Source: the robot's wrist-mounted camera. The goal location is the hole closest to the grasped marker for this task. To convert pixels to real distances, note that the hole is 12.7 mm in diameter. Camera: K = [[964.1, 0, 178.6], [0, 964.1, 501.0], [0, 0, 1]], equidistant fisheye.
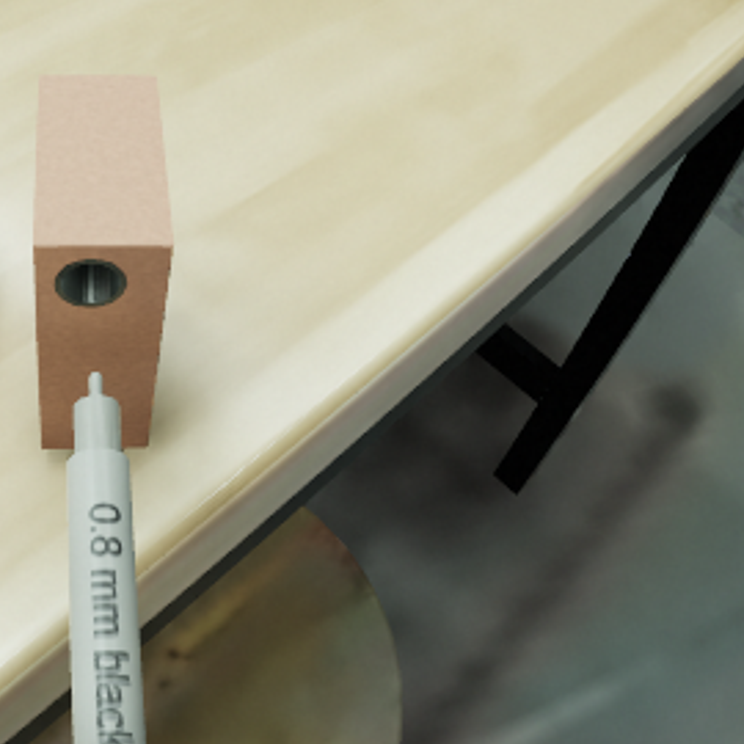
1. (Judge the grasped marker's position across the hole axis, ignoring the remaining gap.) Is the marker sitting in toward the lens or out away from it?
in

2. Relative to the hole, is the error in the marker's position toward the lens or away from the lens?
Toward the lens

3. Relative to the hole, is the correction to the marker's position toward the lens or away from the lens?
Away from the lens
